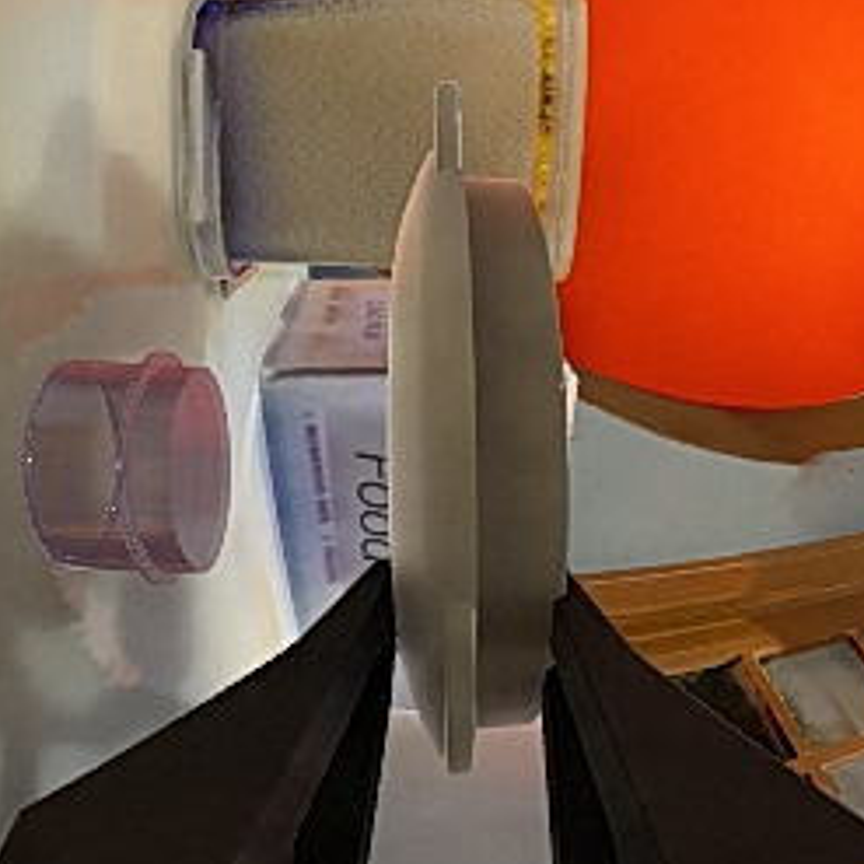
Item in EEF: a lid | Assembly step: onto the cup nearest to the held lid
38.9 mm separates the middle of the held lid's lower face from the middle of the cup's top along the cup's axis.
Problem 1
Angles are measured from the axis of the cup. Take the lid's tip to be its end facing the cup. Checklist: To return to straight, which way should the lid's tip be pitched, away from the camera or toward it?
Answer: The tip should be pitched 3° toward the camera.
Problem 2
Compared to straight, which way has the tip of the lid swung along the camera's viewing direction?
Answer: Away from the camera
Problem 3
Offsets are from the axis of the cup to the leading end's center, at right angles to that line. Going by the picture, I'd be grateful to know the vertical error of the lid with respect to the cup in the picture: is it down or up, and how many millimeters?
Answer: Up, 3.5 mm
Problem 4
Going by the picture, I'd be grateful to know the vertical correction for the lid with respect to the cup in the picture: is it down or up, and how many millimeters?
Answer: Down, 3.5 mm
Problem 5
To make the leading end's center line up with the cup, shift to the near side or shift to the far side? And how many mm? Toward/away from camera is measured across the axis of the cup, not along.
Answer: Hard to tell from this view: probably between 32.0 mm to the near side and 22.0 mm to the near side. A closer look or another angle would help.
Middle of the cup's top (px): (205, 469)
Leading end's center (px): (402, 454)
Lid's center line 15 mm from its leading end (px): (466, 453)
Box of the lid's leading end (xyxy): [384, 215, 411, 692]
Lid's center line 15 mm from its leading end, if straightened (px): (466, 452)
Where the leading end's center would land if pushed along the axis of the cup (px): (238, 453)
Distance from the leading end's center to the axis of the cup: 27.3 mm
